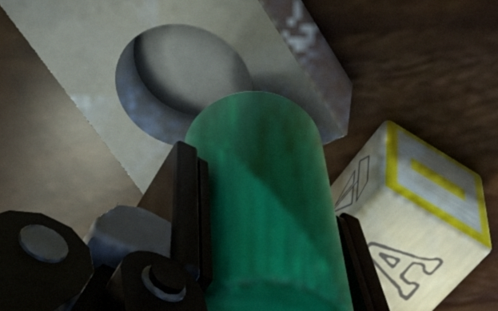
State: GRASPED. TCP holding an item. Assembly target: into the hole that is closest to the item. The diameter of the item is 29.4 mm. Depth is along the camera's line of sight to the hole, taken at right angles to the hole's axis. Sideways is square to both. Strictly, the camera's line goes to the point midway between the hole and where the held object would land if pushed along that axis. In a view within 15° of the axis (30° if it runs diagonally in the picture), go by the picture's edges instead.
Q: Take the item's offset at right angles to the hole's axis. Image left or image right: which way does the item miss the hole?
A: Image right
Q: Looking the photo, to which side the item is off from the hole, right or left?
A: Right
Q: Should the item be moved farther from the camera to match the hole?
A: No
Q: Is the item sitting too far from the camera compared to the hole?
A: Yes
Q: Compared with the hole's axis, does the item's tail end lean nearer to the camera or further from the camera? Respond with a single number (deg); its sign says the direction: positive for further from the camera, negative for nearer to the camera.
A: -4.8
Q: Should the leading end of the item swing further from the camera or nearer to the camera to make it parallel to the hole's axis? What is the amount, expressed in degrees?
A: nearer, 4.8°
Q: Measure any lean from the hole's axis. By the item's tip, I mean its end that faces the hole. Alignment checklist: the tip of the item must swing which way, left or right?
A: right
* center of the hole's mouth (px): [183, 88]
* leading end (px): [252, 150]
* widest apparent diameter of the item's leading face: 138 px
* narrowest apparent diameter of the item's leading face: 118 px
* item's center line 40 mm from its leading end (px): [258, 273]
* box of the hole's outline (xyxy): [115, 23, 252, 147]
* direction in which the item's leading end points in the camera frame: [-0.06, -0.42, 0.91]
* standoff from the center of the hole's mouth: 7.6 mm
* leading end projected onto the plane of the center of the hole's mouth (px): [258, 131]
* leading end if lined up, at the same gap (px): [175, 105]
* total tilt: 10.4°
